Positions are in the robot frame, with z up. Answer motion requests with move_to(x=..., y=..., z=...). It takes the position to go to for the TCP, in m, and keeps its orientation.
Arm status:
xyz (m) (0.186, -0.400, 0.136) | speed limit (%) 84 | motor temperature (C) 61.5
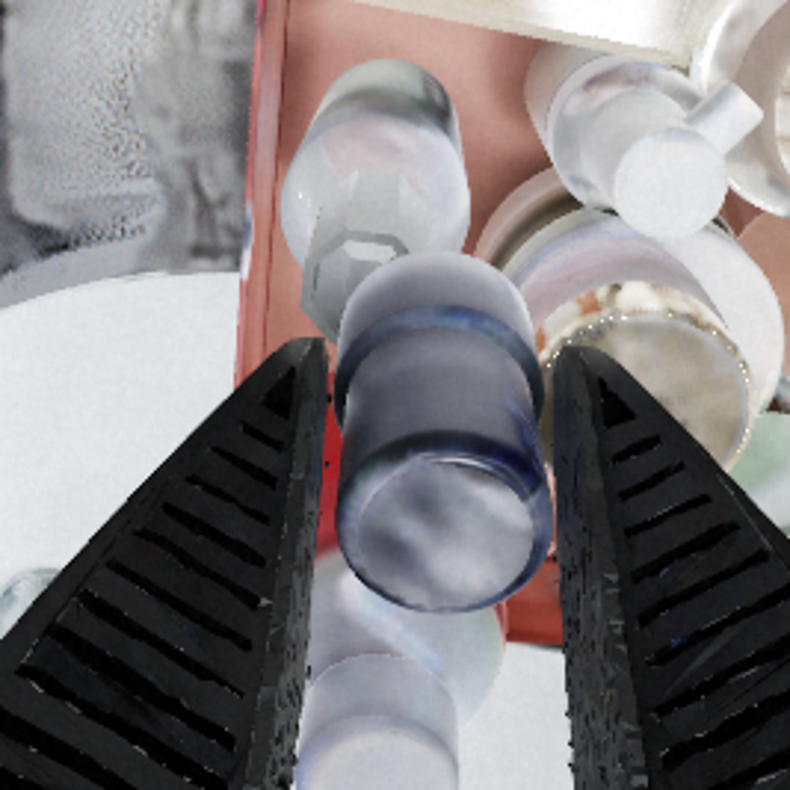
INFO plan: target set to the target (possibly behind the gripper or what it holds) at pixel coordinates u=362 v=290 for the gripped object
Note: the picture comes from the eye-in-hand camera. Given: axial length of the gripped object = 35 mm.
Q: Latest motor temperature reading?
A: 61.5 C

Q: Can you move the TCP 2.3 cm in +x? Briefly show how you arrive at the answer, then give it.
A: Now at (0.186, -0.400, 0.136)
Move by (0.023, 0.000, 0.000)
x: 0.186 + 0.023 = 0.209
y: -0.400 + 0.000 = -0.400
z: 0.136 + 0.000 = 0.136
So: move_to(x=0.209, y=-0.400, z=0.136)
